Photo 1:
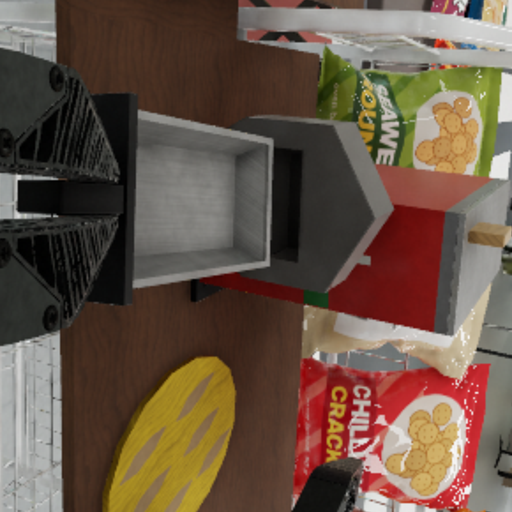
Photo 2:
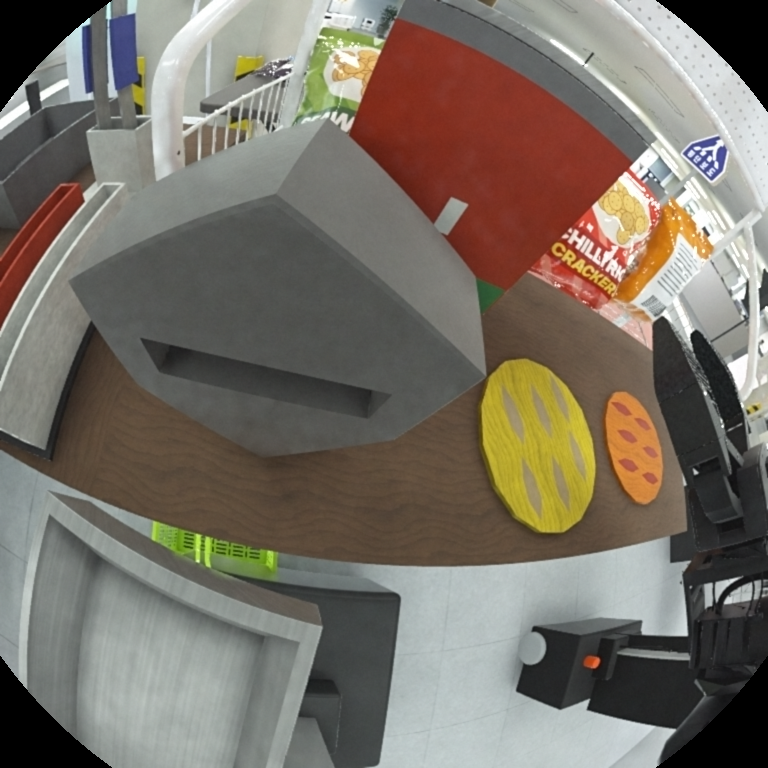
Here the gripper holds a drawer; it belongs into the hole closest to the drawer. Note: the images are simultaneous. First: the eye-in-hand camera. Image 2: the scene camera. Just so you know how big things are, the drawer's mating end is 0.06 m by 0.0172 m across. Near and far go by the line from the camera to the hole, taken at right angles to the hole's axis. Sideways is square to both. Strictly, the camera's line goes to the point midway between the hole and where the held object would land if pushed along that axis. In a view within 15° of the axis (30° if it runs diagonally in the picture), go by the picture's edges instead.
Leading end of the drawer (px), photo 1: (255, 202)
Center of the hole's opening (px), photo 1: (284, 205)
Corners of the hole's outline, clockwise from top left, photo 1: (271, 146), (302, 150), (297, 262), (267, 257)
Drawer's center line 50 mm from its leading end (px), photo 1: (192, 200)
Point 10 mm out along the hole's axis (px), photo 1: (275, 208)
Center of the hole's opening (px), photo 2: (260, 382)
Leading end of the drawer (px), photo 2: (174, 560)
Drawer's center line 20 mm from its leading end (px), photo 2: (154, 643)
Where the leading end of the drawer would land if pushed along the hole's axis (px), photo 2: (218, 358)
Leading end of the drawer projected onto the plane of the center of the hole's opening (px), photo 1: (298, 188)

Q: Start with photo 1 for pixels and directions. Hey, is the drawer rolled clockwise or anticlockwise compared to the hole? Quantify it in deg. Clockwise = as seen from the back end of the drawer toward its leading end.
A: Anticlockwise, 6.0 degrees

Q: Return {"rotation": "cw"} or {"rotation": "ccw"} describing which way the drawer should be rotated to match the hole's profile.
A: {"rotation": "cw"}

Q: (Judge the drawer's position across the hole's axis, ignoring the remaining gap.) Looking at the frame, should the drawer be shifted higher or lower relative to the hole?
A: Lower

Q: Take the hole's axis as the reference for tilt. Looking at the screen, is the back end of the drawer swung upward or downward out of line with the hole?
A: upward

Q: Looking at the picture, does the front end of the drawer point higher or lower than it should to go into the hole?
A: lower

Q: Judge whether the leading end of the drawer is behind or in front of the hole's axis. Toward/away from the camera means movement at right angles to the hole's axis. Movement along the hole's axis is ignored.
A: In front

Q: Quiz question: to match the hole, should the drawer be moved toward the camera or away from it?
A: Away from it

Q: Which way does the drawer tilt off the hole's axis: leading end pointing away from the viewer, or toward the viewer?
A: Away

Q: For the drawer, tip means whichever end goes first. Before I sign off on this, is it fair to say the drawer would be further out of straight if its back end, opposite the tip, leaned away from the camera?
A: No
